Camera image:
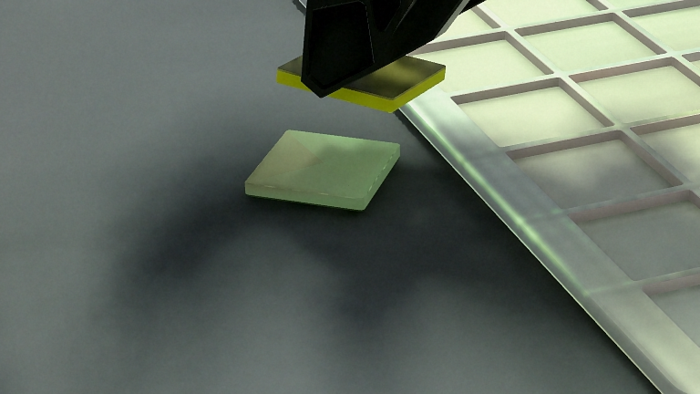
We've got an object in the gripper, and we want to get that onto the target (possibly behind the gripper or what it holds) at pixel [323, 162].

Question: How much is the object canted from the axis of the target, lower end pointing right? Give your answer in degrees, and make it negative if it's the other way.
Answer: -7

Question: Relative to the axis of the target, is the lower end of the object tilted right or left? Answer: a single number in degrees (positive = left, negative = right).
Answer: 7

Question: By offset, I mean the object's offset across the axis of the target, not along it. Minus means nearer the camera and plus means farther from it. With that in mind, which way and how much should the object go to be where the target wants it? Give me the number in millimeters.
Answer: +4 mm

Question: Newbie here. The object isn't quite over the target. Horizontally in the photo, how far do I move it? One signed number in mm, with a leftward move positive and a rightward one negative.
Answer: +9 mm

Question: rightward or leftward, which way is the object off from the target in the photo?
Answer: rightward

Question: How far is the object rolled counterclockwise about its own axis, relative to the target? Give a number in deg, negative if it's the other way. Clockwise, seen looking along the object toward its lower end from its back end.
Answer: -9

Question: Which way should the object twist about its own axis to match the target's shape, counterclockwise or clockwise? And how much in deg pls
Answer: 9° counterclockwise

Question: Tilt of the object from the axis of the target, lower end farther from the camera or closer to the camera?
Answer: closer
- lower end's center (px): (361, 81)
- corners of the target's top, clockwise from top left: (286, 128), (401, 143), (363, 199), (242, 183)
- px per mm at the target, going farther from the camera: 2.1
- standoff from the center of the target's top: 21 mm
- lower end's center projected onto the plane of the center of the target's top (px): (363, 169)
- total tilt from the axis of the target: 9°
